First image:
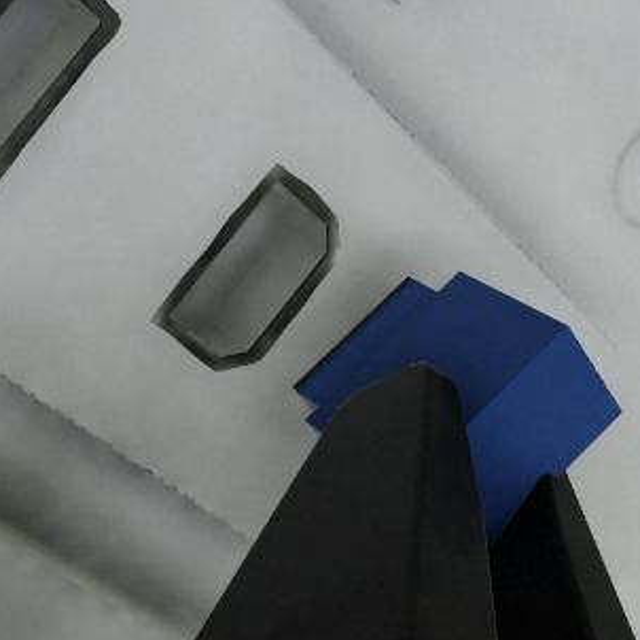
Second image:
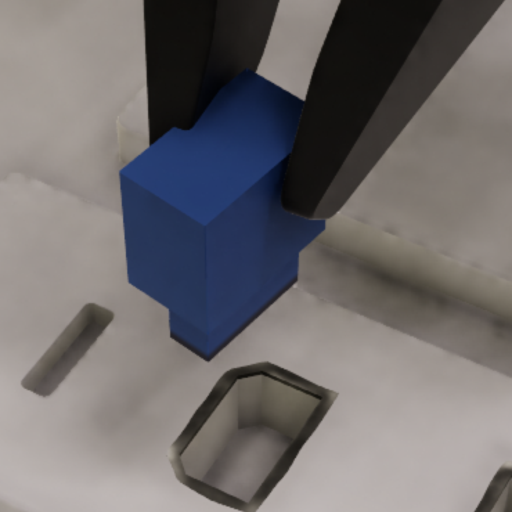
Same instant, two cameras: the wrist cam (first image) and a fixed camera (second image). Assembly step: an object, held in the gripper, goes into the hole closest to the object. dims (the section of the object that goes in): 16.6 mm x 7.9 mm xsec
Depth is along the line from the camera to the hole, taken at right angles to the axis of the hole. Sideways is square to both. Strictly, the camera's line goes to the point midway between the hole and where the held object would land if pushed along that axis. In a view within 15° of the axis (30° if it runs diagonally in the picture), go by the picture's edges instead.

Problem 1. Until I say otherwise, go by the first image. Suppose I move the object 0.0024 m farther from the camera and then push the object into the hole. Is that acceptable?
Not yet. That move goes the wrong way. Roll the object 10.4° counterclockwise, as seen from its tail end. Move the object 0.0024 m closer to the camera. Then push it straight in.
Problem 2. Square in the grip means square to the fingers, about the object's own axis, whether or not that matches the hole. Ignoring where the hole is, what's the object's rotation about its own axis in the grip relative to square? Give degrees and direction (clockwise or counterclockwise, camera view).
14.2° clockwise
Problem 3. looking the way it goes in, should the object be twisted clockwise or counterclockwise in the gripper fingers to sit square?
counterclockwise
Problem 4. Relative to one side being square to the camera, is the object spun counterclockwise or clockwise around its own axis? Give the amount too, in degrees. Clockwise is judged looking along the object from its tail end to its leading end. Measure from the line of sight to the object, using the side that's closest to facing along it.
clockwise, 16.1°
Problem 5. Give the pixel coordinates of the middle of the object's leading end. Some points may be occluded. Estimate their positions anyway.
(370, 356)
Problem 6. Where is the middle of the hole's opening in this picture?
(257, 276)
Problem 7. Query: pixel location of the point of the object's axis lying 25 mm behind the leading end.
(508, 446)
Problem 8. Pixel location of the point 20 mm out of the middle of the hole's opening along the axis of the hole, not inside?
(340, 335)
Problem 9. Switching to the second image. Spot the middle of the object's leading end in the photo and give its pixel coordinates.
(228, 304)
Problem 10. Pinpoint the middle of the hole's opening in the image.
(247, 431)
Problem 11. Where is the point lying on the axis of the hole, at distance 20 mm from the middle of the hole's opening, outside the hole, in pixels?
(246, 328)
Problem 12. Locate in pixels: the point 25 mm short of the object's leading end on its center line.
(226, 151)
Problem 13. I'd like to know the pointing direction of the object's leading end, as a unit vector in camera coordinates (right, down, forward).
[-0.01, 0.57, 0.82]
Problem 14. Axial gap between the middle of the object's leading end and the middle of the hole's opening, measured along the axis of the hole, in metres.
0.0232 m
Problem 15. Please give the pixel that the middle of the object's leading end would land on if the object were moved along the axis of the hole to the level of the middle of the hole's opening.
(230, 425)
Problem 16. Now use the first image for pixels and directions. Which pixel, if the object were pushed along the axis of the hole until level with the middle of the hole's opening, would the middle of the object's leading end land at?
(271, 286)
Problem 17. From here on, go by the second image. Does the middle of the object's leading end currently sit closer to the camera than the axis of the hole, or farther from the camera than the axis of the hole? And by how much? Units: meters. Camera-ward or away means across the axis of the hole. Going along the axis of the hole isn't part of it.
farther, 0.0011 m
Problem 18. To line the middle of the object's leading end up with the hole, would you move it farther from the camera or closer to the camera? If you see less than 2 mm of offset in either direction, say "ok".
ok
